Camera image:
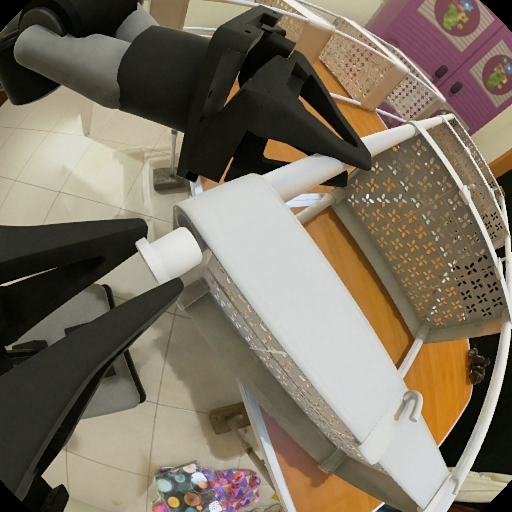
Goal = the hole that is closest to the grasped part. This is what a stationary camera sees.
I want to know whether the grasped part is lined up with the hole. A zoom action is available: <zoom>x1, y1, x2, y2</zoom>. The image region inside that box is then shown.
<zoom>120, 170, 250, 300</zoom>
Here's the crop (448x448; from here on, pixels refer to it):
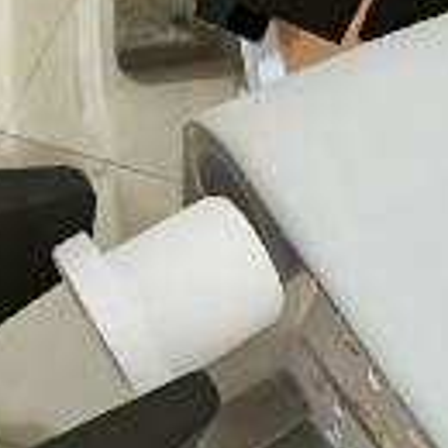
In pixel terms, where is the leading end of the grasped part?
(249, 254)
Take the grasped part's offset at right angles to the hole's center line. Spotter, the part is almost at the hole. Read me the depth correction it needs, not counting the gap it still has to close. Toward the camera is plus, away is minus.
-7.7 mm
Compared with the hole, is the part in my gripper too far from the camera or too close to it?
It's too close to the camera.
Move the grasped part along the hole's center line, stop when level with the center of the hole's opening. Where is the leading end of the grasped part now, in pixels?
(272, 240)
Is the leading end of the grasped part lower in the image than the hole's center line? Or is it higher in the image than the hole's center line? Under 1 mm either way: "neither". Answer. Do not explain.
Lower
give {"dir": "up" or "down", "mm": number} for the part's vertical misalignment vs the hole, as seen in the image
{"dir": "down", "mm": 4.4}
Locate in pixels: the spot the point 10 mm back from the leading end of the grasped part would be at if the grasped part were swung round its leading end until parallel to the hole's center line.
(157, 309)
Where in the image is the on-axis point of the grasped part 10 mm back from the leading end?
(156, 309)
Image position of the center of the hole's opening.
(232, 211)
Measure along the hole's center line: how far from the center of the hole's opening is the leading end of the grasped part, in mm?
2.6 mm
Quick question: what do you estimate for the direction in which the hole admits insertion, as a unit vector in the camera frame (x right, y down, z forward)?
[0.75, -0.50, 0.44]
